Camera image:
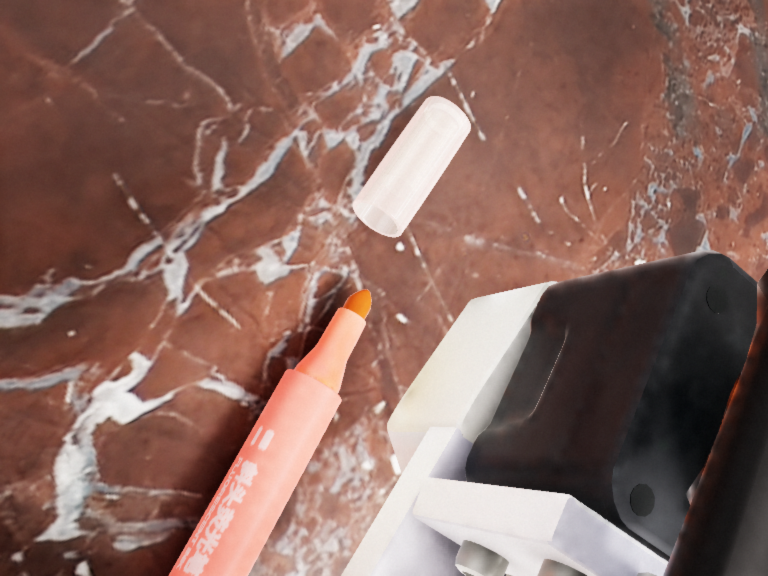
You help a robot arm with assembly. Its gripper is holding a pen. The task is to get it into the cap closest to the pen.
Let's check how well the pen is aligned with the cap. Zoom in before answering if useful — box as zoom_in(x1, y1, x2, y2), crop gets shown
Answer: zoom_in(220, 160, 460, 400)
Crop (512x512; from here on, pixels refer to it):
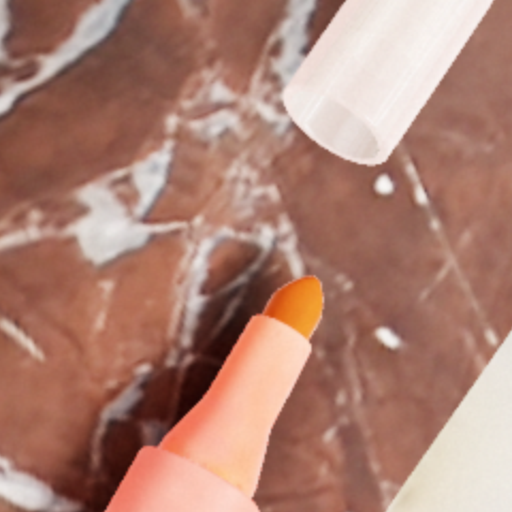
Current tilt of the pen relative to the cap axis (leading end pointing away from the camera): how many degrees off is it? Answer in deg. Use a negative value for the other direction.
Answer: -1
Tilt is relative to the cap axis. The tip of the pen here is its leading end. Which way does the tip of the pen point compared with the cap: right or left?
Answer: Left
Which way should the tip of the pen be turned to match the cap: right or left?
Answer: Right
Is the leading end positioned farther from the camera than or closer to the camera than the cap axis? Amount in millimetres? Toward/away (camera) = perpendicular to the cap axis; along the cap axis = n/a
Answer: 2 mm farther
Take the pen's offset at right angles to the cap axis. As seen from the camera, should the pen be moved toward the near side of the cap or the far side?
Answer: near
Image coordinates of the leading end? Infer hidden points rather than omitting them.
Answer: (311, 281)
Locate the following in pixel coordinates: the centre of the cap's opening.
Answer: (334, 125)
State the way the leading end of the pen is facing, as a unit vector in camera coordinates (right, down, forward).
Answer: [0.45, -0.83, 0.33]
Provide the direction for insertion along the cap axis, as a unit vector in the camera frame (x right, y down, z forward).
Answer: [0.51, -0.79, 0.35]
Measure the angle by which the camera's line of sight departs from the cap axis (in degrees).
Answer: 66
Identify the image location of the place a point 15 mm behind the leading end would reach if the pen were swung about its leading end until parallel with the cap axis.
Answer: (240, 387)
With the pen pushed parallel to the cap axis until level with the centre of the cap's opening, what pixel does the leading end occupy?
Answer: (385, 167)
